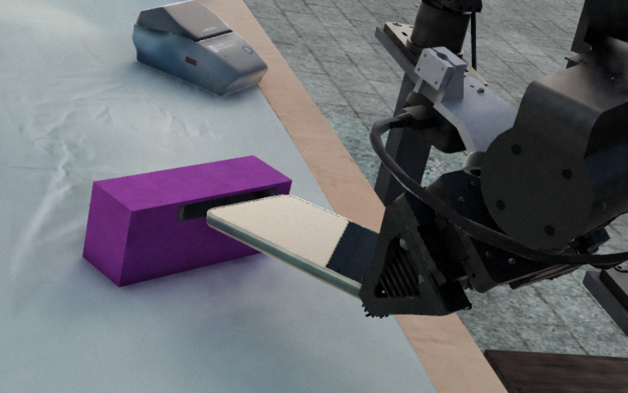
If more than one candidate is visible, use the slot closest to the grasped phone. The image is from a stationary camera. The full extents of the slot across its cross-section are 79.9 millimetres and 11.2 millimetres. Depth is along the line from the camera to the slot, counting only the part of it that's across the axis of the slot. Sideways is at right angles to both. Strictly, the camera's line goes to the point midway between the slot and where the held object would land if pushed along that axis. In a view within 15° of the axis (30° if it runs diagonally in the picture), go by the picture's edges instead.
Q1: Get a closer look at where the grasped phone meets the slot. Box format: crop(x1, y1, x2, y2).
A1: crop(130, 123, 400, 393)
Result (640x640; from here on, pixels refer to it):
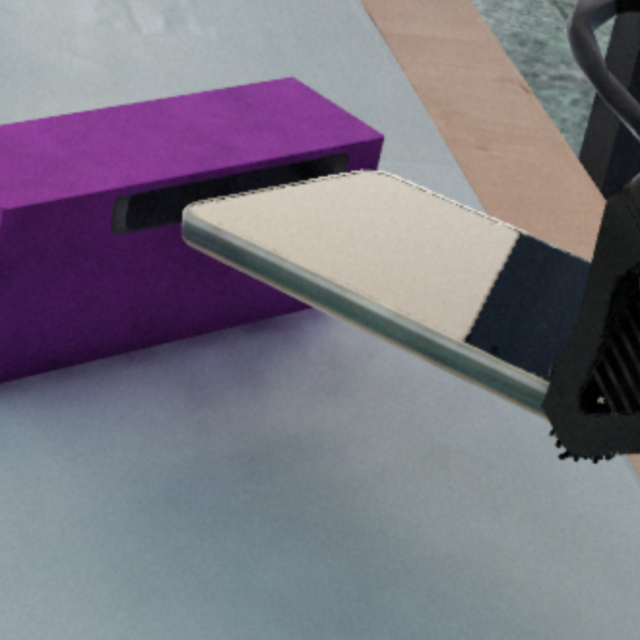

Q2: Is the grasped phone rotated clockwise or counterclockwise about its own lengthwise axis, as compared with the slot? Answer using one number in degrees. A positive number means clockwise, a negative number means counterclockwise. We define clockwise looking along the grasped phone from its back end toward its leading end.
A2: 0.2

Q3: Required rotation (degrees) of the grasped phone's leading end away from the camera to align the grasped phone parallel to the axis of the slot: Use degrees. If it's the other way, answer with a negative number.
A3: -5.0

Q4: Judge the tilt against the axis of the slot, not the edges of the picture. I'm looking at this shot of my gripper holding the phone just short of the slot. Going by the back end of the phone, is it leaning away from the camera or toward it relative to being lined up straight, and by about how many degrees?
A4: Toward the camera, 5.0°
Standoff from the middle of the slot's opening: 0.015 m
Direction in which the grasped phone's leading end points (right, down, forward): [-0.69, -0.29, 0.66]
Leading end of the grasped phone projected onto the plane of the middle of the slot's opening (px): x=241, y=177
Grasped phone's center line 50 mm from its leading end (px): x=391, y=254
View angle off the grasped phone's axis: 45.8 degrees
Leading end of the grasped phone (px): x=274, y=200

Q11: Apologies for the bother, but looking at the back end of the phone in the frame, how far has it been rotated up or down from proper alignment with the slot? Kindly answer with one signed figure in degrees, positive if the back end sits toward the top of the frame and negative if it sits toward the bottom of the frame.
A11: +7.1°

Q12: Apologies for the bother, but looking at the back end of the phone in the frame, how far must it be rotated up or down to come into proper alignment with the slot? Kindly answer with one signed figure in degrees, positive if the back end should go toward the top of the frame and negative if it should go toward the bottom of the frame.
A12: -7.1°
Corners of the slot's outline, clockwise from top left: x=129, y=196, x=337, y=156, x=330, y=189, x=123, y=231
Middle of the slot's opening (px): x=233, y=192
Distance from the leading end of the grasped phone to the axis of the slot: 0.005 m
